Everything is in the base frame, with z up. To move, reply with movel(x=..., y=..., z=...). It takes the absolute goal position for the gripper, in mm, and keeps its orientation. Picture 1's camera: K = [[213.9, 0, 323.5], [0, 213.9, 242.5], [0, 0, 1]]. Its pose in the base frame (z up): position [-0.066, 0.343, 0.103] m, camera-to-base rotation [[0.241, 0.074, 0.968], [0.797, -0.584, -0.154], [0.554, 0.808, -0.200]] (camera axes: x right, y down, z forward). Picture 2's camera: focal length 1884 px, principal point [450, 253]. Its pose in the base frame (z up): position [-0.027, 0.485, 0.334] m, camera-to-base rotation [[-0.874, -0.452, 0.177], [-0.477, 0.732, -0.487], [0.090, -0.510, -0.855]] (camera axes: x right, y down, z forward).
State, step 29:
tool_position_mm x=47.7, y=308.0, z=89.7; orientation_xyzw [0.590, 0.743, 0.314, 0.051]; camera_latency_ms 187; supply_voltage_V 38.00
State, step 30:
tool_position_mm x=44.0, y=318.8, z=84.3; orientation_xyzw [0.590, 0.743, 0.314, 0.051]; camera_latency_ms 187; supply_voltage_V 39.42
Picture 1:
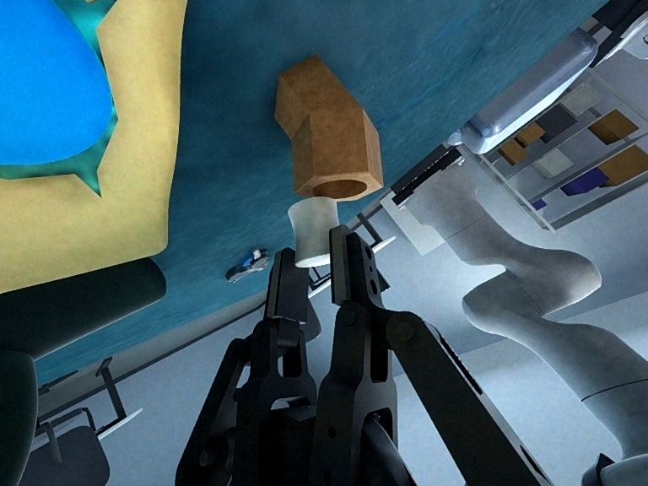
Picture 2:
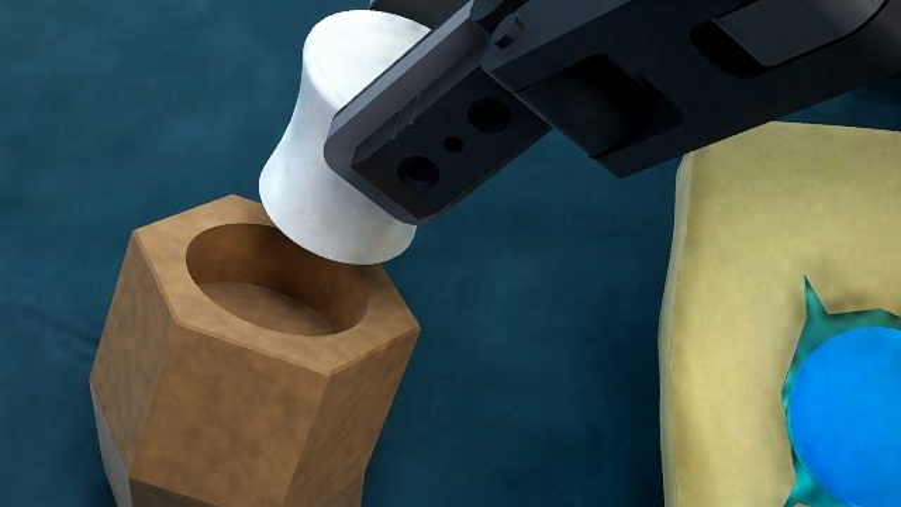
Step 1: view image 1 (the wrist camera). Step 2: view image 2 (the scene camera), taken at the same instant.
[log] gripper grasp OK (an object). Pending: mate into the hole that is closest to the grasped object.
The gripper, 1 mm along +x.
movel(x=45.0, y=318.8, z=84.3)
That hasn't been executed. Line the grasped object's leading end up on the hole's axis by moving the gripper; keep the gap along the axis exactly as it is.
movel(x=44.9, y=332.6, z=92.5)
